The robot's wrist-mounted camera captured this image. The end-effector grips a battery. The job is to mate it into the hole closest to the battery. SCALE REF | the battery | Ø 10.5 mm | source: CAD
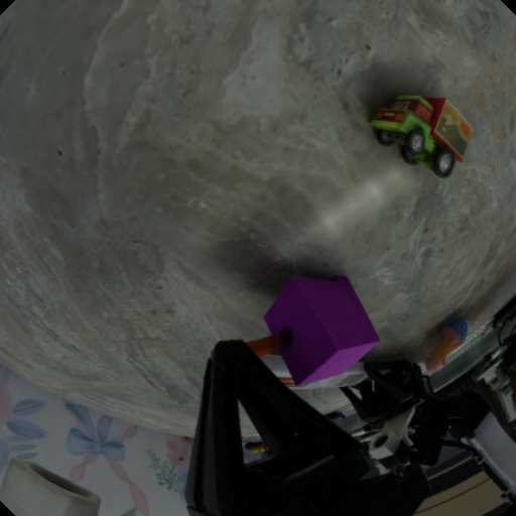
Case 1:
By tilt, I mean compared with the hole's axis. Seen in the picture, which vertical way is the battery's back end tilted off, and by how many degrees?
Down, 9°
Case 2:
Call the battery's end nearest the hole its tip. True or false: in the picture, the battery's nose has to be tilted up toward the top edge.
False
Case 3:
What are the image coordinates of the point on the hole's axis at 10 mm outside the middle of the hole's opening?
(272, 338)
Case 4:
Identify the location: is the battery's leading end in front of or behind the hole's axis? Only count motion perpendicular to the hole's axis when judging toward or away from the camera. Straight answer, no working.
Behind
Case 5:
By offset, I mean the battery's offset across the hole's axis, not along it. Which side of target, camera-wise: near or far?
Far.
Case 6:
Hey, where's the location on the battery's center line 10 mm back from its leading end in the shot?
(264, 346)
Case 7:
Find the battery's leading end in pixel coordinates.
(276, 342)
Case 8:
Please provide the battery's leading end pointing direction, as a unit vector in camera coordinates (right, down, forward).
[0.77, 0.01, 0.64]
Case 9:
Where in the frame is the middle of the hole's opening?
(286, 337)
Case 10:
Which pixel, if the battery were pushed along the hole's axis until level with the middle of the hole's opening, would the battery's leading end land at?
(279, 342)
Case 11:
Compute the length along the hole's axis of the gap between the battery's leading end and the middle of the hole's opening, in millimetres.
2.0 mm
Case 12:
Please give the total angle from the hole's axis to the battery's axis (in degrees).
10°
